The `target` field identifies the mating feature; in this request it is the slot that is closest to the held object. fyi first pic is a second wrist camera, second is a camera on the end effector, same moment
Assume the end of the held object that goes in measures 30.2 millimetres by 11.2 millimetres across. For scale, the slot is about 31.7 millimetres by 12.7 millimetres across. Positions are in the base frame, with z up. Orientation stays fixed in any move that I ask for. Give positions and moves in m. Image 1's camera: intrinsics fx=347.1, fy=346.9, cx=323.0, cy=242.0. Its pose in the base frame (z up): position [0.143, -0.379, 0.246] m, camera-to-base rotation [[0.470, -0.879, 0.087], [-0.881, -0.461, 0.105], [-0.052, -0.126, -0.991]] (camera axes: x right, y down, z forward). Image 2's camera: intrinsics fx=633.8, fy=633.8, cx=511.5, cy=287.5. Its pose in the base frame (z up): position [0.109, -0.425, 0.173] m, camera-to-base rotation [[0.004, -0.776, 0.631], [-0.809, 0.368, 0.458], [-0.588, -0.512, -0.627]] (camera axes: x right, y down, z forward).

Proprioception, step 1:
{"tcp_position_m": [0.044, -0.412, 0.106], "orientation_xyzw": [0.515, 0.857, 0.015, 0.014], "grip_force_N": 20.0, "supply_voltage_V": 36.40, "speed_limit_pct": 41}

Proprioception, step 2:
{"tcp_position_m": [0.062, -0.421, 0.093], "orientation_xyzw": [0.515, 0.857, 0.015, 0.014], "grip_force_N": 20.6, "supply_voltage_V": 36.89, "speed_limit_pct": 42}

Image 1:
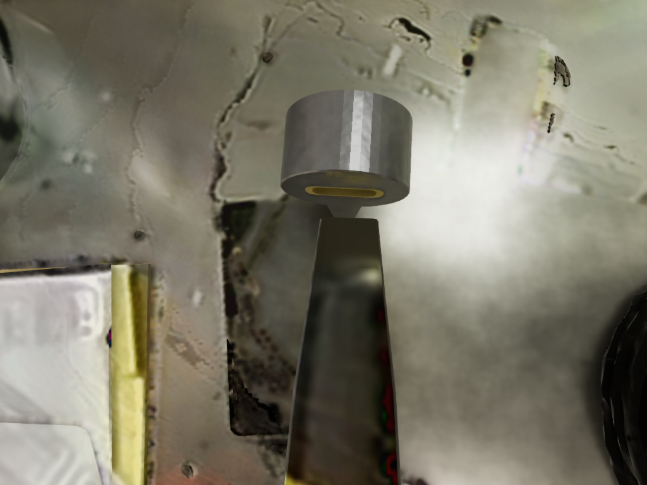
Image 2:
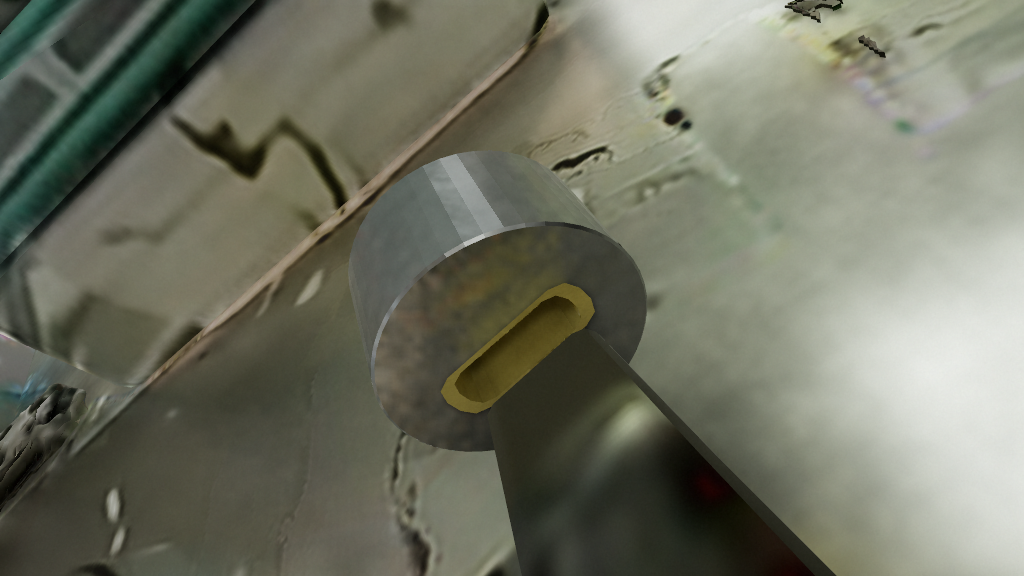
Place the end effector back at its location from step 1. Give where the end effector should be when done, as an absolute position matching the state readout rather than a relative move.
[0.044, -0.412, 0.106]
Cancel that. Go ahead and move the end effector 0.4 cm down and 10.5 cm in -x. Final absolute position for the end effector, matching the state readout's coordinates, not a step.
[-0.043, -0.421, 0.089]
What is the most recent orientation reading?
[0.515, 0.857, 0.015, 0.014]
